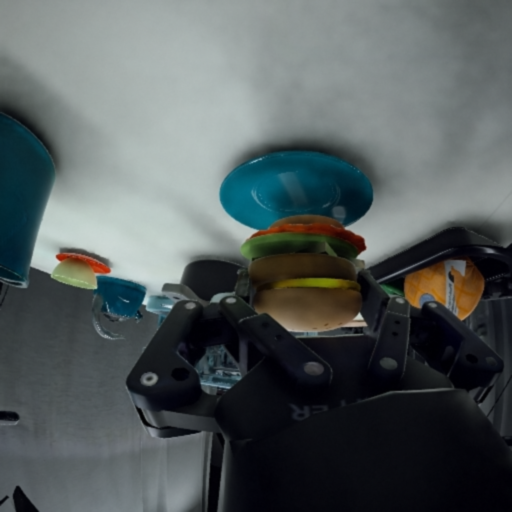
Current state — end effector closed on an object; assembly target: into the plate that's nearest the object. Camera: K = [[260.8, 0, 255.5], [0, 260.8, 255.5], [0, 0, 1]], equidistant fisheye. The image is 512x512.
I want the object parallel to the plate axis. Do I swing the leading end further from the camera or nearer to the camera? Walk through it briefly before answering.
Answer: If it were straight, the object would be seen about 64° from end-on
It's seen about 69° from end-on
Its rear end leans 69 - 64 = 5° further from the camera, so its leading end points nearer to the camera
Answer: further
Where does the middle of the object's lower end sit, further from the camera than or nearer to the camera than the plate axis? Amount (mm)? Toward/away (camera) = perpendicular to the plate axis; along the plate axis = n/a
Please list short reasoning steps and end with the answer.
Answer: Leading end at [306, 228], plate at [296, 204]
Gap along the axis ≈ 11.5 mm
Pushed straight in, it lands at [306, 213]
Its miss has a component of 8.8 px further from the camera
Scale that way ≈ 0.75 px/mm
Offset = 8.8 / 0.75 = 11.7 mm
Answer: 11.7 mm further
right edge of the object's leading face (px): [343, 228]
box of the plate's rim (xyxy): [223, 157, 369, 234]
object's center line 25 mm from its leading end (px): [307, 265]
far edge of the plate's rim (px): [297, 234]
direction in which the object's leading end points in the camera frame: [0.04, -0.96, 0.26]
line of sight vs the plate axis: 59 deg
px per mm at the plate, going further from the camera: 0.8
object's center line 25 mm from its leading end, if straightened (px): [306, 264]
